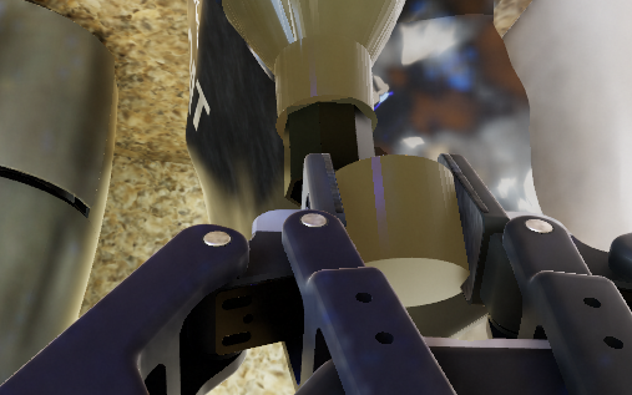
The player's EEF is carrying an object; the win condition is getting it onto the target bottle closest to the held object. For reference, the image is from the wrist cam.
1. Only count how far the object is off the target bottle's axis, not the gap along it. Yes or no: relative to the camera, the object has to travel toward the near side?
No
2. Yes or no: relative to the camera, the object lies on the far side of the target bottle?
No
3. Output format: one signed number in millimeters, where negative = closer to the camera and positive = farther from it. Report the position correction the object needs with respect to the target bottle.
16.6
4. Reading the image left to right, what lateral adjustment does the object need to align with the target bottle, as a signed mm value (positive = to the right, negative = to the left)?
-15.0 mm
